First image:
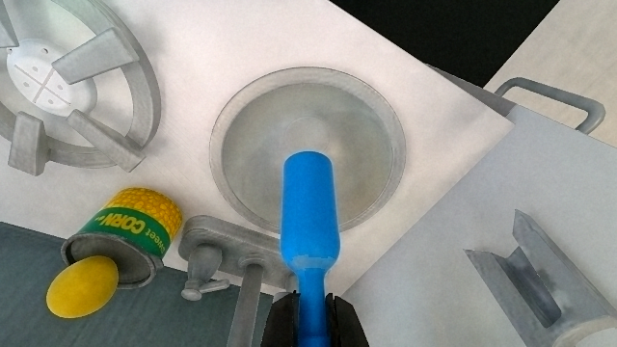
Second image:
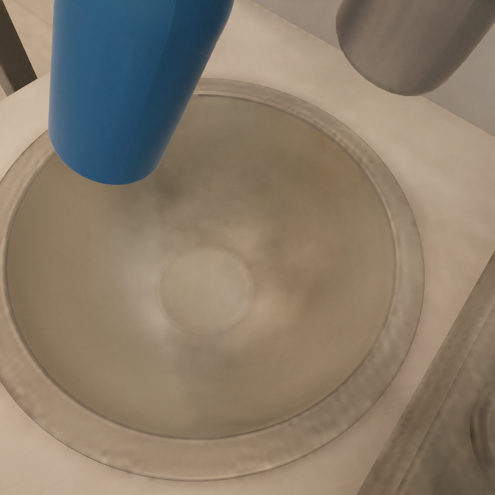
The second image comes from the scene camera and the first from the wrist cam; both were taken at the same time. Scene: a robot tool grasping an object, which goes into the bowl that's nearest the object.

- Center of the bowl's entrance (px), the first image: (308, 170)
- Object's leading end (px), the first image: (307, 165)
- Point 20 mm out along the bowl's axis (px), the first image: (308, 184)
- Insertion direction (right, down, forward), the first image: [-0.01, -0.55, 0.84]
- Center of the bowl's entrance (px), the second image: (208, 228)
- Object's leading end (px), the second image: (108, 140)
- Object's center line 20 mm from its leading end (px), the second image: (120, 93)
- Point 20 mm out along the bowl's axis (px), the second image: (208, 198)
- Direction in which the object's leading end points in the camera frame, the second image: [-0.43, 0.37, 0.82]
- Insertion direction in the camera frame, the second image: [-0.08, 0.47, 0.88]
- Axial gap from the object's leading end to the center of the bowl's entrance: 39.3 mm
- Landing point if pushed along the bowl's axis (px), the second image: (131, 213)
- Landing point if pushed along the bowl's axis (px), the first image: (307, 139)
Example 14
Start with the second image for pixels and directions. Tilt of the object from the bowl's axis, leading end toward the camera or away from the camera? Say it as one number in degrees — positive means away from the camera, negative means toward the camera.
8.3
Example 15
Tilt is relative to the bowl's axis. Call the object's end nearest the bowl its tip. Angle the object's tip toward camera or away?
toward
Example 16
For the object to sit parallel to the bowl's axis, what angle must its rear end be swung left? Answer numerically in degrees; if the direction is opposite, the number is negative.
19.6
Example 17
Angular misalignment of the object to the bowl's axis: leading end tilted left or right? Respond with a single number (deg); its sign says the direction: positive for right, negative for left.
-19.6
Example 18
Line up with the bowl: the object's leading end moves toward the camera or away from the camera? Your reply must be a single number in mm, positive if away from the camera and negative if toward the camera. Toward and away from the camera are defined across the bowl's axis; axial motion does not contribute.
-11.5
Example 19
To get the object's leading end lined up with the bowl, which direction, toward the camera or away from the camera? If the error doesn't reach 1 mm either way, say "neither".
Toward
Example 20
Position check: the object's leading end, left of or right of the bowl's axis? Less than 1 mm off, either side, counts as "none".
Left
